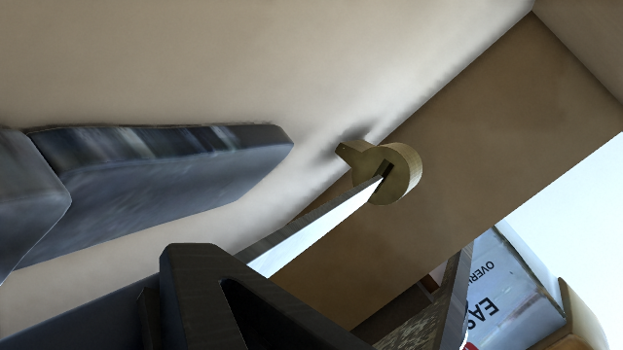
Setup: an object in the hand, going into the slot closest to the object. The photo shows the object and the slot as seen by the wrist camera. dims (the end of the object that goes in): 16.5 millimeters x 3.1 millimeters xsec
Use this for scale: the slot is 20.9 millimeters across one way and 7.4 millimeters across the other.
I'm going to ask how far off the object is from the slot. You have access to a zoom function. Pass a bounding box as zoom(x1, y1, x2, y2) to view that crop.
zoom(350, 100, 480, 230)
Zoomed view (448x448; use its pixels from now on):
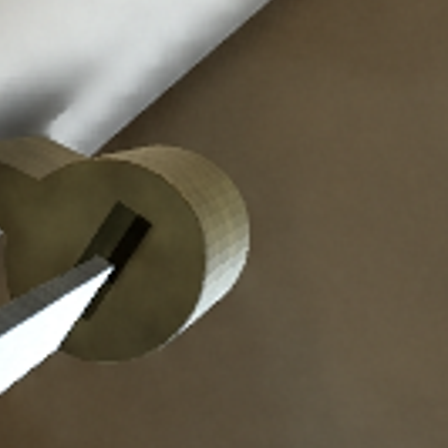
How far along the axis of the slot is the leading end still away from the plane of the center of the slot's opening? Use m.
Can't tell exactly when looking along the axis: roughly 0.0400 to 0.0710 m. A side view would settle it.
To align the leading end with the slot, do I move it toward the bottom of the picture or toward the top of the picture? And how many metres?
0.0002 m up
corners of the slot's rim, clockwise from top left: (117, 200), (153, 223), (88, 321), (53, 298)
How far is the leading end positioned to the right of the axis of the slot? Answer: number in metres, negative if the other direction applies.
0.0074
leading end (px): (76, 302)
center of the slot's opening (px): (102, 261)
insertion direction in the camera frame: [0.33, -0.10, 0.94]
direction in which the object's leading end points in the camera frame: [0.33, -0.12, 0.94]
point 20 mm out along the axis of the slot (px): (77, 273)
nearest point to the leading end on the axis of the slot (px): (26, 299)
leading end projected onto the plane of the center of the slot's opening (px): (145, 264)
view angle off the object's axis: 15°
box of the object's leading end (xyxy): [38, 254, 114, 350]
